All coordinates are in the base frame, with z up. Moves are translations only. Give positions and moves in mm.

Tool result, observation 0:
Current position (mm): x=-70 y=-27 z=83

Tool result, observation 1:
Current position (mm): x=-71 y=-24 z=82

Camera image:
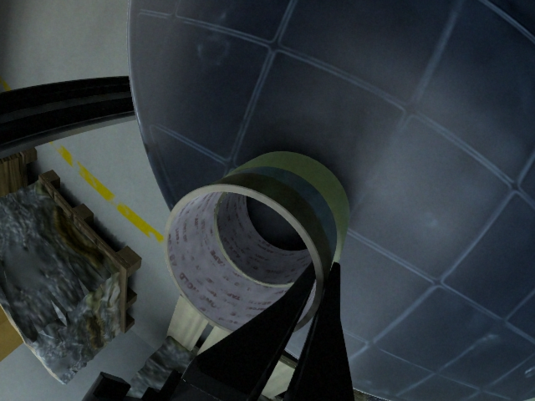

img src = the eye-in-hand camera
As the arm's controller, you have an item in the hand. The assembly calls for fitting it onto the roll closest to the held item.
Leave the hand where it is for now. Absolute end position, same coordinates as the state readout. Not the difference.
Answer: x=-71 y=-24 z=82
